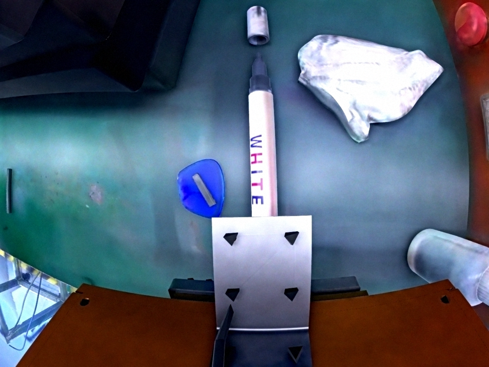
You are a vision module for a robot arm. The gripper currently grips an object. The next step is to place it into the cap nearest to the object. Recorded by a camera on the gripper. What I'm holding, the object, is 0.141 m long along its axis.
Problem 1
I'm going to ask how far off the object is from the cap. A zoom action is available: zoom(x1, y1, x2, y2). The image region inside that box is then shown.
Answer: zoom(200, 10, 300, 110)
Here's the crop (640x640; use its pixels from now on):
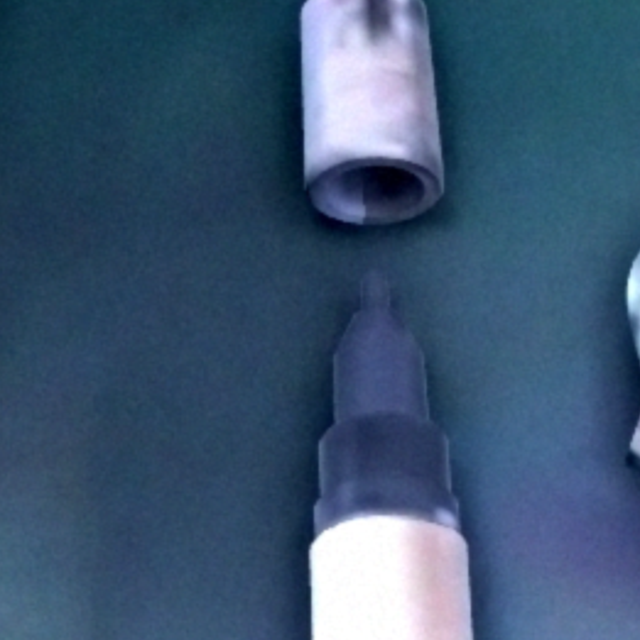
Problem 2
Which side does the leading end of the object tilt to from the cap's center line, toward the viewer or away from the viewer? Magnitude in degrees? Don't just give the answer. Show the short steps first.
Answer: Leading end at (373, 270)
30 mm back along its center line: (386, 508)
If it were straight, that would be at (386, 513)
The difference has a component of 4.8 px toward the viewer
At about 3.34 px/mm, that's 4.8 / 3.34 = 1.4 mm
Its rear end leans asin(1.4 / 30) = 3° that way, so its leading end points away from the viewer
So: away, 3°
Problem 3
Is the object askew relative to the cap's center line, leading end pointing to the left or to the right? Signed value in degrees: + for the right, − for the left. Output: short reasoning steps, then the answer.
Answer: Leading end at (373, 270)
30 mm back along its center line: (386, 508)
If it were straight, that would be at (386, 513)
The difference has a component of 0.5 px to the right
At about 9.61 px/mm, that's 0.5 / 9.61 = 0.1 mm
Its rear end leans asin(0.1 / 30) = 0° that way
So: 0
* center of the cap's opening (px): (374, 191)
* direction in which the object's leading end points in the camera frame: [-0.03, -1.00, 0.03]
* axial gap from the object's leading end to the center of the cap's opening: 9.5 mm
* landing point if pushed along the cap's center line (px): (369, 200)
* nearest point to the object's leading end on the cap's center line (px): (379, 261)
